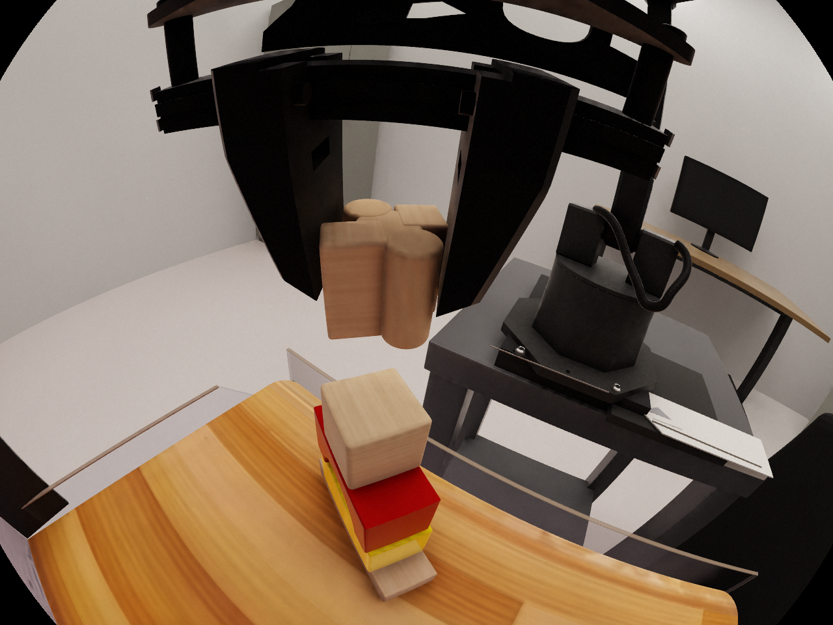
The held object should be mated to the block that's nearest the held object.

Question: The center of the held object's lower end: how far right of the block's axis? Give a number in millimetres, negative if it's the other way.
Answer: 0

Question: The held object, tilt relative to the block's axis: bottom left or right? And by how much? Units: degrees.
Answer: 3 deg right

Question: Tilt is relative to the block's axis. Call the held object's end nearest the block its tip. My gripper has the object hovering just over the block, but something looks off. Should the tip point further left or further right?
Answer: Further left.

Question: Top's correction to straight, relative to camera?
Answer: 10° away from the camera.

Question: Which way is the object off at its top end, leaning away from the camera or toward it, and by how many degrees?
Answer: Toward the camera, 10°

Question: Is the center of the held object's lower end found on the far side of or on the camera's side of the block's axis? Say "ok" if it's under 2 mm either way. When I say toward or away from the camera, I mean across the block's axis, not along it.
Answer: ok

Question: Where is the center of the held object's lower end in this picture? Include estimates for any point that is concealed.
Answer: (382, 310)

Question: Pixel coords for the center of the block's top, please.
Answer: (374, 401)

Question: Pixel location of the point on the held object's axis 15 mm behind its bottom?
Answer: (384, 263)

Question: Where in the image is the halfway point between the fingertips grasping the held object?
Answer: (384, 273)

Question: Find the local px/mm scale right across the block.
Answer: 3.0

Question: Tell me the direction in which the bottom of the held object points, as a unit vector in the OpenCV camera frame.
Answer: [-0.10, 0.76, 0.65]

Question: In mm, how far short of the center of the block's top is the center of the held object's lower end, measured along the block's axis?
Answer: 34 mm

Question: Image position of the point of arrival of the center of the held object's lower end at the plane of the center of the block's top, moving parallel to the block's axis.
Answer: (374, 400)

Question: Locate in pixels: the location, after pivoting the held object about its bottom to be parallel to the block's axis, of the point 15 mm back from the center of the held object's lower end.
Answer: (387, 258)
